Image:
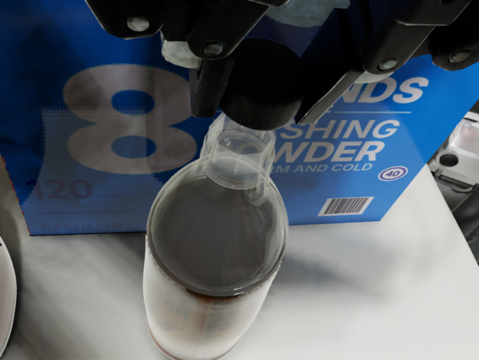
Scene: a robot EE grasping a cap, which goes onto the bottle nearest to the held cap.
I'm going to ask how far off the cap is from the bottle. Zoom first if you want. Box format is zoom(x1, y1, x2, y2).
zoom(160, 30, 320, 190)
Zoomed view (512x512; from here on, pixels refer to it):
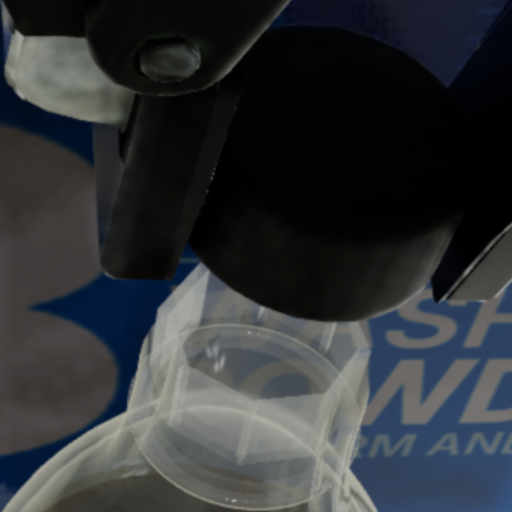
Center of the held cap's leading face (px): (308, 209)
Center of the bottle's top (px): (264, 328)
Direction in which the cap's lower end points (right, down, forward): [-0.22, 0.50, 0.84]
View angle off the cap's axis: 44 degrees
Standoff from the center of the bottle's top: 16 mm
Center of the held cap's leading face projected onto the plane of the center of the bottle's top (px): (281, 311)
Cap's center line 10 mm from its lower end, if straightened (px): (329, 135)
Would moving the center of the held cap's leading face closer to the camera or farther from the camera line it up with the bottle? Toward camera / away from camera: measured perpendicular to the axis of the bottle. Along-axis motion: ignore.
Closer
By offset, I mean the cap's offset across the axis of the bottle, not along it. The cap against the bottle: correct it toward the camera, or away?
toward the camera
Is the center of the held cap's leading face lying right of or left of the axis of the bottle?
Right
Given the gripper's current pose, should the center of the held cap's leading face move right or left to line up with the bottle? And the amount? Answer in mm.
Left, 1 mm
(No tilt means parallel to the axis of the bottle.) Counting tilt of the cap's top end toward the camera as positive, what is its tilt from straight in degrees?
6°
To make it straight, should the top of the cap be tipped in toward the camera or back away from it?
It should be tipped 6 degrees back away from the camera.
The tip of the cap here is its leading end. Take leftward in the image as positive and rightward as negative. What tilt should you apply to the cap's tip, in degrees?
-4°
